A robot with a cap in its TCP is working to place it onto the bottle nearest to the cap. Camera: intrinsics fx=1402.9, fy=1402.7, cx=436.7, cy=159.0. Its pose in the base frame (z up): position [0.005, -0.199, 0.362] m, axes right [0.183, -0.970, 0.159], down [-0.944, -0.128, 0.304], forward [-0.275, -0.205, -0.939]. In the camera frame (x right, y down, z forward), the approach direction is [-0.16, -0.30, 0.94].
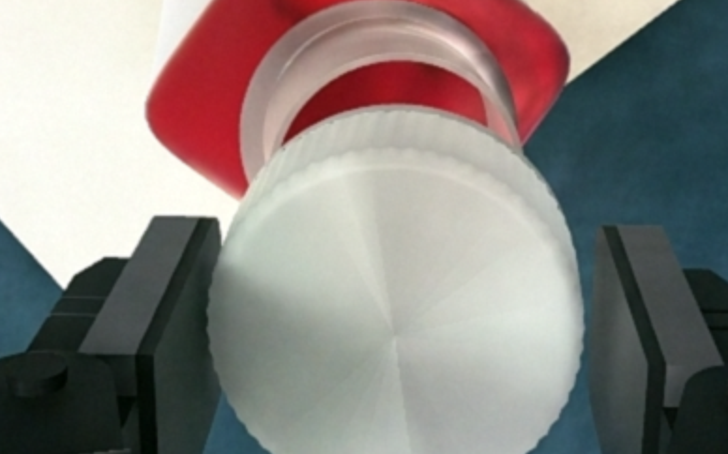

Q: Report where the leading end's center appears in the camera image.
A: x=401, y=273
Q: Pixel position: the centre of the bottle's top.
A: x=398, y=179
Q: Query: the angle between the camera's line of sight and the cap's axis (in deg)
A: 21
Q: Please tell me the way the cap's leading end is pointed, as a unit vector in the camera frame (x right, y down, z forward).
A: [0.01, -0.28, 0.96]
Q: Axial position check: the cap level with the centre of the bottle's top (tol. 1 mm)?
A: no
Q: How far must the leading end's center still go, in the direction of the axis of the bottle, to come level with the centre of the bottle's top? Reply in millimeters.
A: 22.8 mm
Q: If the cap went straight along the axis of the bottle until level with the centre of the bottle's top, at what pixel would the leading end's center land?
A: x=378, y=207
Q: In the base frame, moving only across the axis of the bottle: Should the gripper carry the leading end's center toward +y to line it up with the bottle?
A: no
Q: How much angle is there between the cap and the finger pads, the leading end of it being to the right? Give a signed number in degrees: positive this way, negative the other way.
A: 0
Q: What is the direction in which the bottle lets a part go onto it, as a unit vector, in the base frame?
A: [0.00, 0.00, -1.00]
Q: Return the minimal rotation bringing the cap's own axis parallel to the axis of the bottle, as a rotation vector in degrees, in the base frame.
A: [10, 0, 0]
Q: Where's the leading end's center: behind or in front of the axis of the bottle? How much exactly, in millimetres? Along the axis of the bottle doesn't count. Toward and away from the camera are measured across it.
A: 2.7 mm behind
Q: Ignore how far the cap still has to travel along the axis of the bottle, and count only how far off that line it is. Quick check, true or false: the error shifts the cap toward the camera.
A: False
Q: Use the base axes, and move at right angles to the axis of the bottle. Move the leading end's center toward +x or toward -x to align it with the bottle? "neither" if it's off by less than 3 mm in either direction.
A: +x
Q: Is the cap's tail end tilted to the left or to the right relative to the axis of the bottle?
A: left
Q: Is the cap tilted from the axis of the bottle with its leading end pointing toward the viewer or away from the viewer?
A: away
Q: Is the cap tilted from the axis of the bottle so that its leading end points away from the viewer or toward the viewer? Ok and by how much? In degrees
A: 5° away
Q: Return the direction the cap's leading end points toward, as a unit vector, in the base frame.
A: [0.00, -0.17, -0.99]
